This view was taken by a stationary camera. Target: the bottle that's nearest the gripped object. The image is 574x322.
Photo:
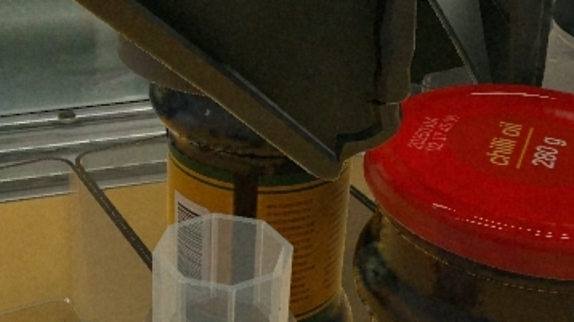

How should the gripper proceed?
Swing the gripped object's upper end 4° left, pivoting on its leading end. Shift the gripped object 1.6 mm right. Then guide it straight on.
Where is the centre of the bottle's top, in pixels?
(223, 249)
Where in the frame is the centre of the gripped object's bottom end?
(217, 58)
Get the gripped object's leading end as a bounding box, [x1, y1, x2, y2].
[116, 23, 317, 99]
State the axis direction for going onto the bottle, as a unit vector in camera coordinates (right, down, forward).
[-0.02, 0.88, 0.47]
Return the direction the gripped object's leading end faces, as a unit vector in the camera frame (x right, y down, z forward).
[-0.09, 0.89, 0.45]
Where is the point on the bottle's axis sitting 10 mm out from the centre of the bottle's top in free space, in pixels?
(225, 192)
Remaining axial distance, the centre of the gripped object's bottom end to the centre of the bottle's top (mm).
31.2 mm
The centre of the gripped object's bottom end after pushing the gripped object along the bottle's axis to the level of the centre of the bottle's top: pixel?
(212, 251)
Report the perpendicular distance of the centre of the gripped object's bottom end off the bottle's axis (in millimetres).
1.7
